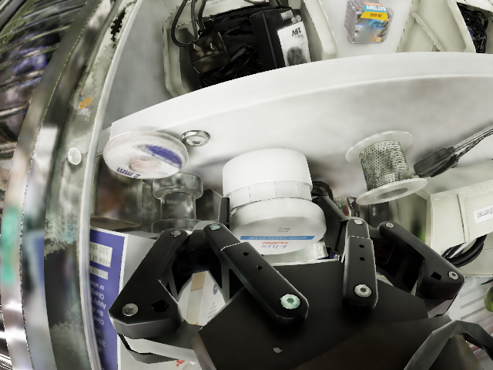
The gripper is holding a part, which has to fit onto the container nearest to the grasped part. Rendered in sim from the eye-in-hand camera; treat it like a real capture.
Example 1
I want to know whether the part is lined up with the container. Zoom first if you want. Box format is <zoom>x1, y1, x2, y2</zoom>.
<zoom>220, 130, 380, 290</zoom>
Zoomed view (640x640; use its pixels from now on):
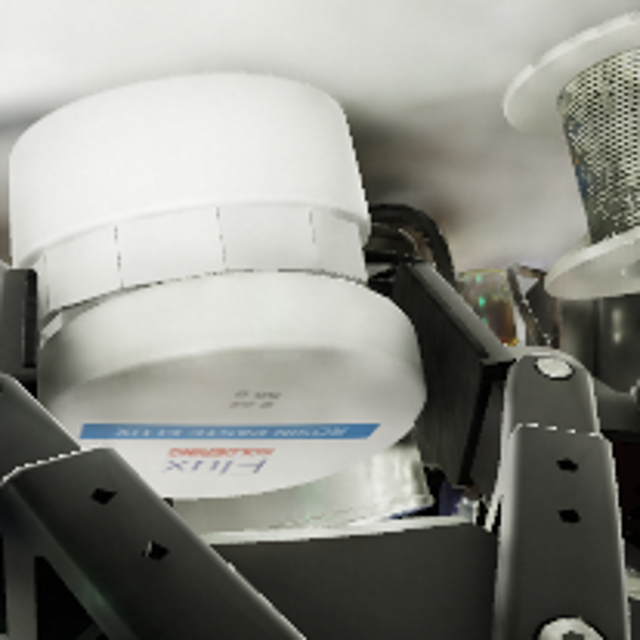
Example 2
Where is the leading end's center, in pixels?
(224, 367)
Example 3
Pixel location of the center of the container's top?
(201, 317)
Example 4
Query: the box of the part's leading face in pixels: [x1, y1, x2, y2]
[31, 267, 414, 438]
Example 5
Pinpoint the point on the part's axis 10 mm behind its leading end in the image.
(230, 423)
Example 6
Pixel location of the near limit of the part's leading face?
(214, 269)
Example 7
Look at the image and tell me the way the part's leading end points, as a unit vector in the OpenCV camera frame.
[-0.04, -0.82, 0.57]
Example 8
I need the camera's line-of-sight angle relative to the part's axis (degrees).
64.8
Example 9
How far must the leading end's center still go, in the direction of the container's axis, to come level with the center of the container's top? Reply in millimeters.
9 mm
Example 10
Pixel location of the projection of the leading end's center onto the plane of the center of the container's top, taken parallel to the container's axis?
(217, 315)
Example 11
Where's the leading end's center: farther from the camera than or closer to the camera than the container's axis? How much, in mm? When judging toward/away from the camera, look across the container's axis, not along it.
Hard to tell from this view: somewhere between 5 mm closer and 6 mm farther. I'd look again from closer, or from another side.
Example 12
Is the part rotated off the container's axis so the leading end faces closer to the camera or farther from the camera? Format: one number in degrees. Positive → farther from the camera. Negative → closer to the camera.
16.5
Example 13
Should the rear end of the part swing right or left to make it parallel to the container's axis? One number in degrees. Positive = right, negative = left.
1.2
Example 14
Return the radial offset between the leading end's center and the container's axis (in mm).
3
